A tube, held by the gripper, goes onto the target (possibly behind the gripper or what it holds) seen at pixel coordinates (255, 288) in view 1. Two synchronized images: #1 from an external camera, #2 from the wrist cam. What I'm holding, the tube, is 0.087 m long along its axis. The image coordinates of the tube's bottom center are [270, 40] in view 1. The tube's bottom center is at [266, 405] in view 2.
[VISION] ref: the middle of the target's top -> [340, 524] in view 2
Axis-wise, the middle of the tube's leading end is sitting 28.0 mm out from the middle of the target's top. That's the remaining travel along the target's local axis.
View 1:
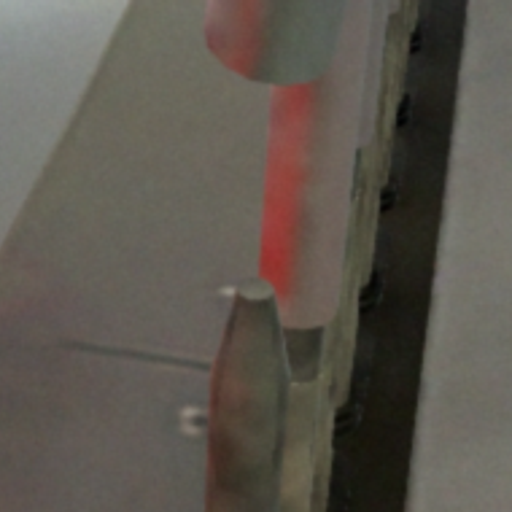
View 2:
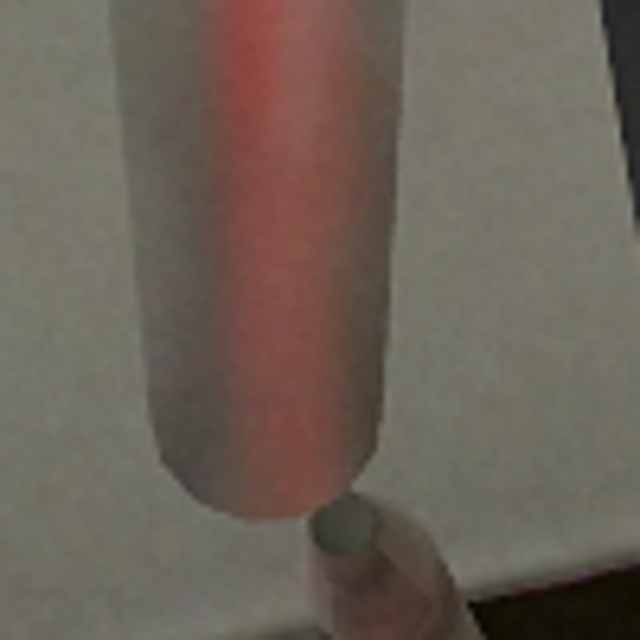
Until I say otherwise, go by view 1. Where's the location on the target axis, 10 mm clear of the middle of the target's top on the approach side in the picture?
[260, 207]
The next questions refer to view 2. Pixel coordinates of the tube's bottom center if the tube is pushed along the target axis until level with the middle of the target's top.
[339, 524]
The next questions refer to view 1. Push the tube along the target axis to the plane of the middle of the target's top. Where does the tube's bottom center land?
[255, 288]
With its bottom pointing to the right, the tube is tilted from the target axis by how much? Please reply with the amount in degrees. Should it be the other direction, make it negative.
-6
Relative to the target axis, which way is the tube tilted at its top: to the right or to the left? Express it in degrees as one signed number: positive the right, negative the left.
6
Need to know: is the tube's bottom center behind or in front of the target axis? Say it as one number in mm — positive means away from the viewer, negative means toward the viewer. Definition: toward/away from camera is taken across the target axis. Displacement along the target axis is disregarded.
0.0
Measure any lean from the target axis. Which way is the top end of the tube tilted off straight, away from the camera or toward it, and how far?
Toward the camera, 11 degrees
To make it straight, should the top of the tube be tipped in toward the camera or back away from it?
It should be tipped 11 degrees back away from the camera.
